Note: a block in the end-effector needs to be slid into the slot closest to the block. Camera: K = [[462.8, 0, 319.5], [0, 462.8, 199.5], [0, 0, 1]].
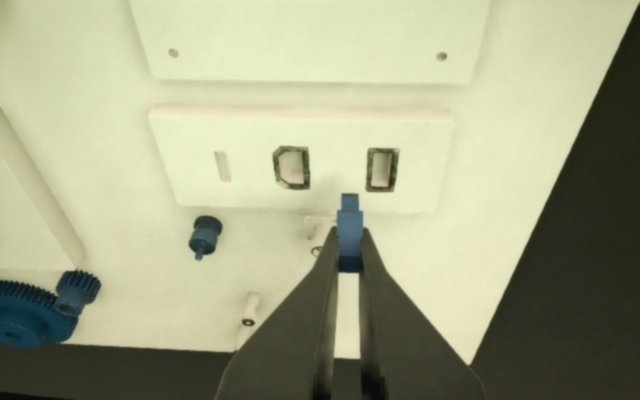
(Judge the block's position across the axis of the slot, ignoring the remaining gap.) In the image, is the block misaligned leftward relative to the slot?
Yes
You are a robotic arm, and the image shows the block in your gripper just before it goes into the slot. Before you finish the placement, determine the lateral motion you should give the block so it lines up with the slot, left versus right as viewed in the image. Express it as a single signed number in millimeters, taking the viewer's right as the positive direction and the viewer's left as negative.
+12.6 mm
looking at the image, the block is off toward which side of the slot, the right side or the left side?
the left side
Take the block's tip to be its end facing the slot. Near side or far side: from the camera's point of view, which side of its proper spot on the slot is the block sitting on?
Far side
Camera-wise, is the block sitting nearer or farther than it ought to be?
farther
